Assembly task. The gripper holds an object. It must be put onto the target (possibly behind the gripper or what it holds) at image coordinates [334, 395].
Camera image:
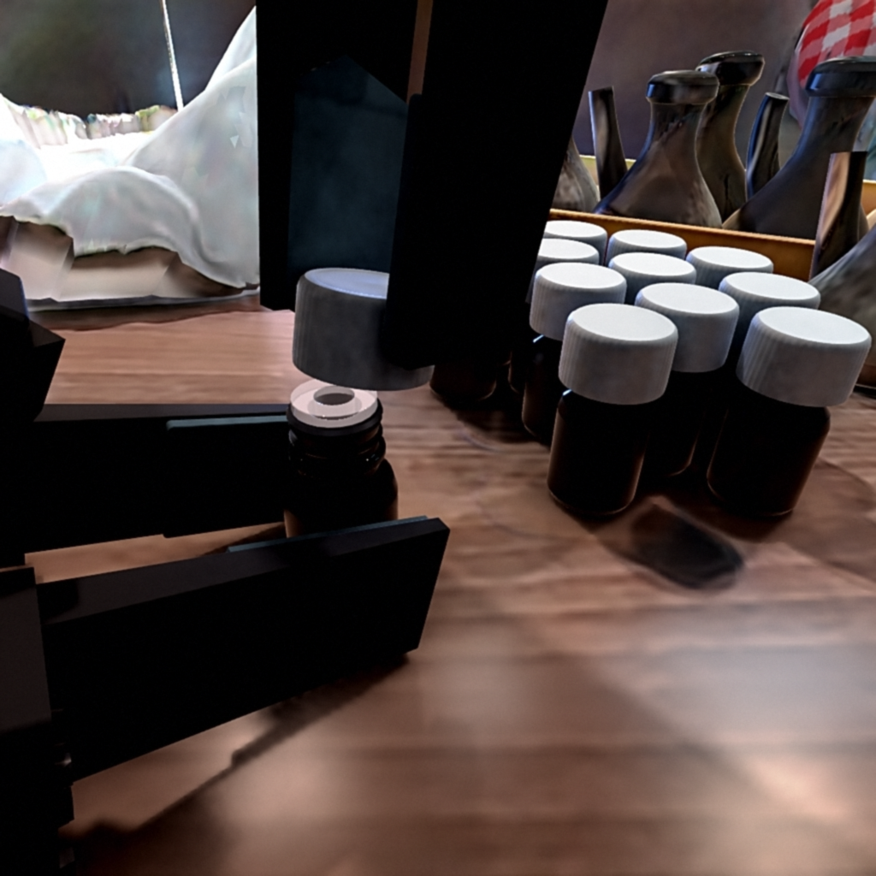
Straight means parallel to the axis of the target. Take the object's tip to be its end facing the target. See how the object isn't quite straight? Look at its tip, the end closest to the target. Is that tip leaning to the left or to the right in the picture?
Left
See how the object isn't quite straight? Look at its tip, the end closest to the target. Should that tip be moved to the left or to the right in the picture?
Right
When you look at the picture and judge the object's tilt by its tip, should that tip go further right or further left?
The tip should go further right.
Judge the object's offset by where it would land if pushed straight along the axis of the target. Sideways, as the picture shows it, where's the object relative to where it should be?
Too far right
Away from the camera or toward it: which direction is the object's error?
Away from the camera.
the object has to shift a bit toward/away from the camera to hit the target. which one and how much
toward, 1.1 mm
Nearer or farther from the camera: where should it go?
nearer
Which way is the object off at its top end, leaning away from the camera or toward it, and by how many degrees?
Away from the camera, 7°
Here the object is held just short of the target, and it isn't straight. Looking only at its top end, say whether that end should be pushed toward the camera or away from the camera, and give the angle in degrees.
Toward the camera, 7°
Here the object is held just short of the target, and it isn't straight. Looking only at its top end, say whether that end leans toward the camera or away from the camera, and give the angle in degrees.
Away from the camera, 7°
